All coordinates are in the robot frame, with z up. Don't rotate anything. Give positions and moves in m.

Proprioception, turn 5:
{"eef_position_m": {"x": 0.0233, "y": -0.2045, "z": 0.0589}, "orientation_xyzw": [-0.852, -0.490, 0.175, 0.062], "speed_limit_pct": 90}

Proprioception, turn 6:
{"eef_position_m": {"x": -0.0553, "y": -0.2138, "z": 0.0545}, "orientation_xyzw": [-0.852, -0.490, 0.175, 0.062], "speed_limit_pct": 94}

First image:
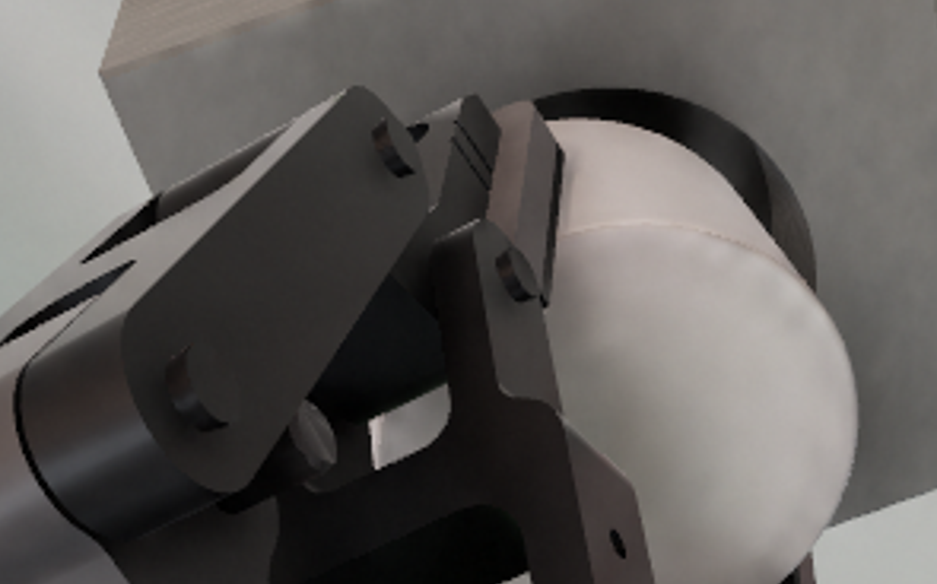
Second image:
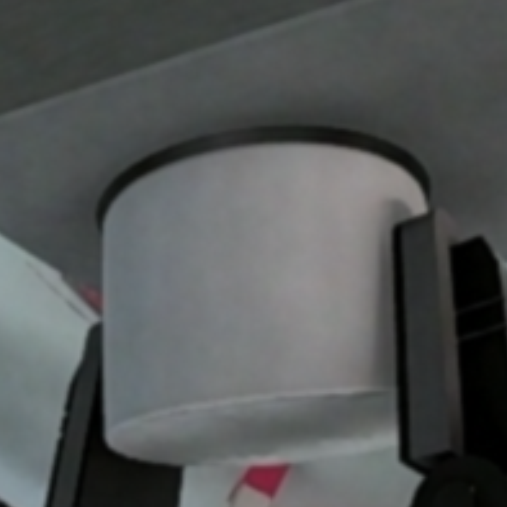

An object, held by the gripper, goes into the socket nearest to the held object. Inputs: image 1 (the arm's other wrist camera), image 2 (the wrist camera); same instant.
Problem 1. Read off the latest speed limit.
94%
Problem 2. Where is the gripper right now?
{"x": -0.0553, "y": -0.2138, "z": 0.0545}
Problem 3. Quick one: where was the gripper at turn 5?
{"x": 0.0233, "y": -0.2045, "z": 0.0589}
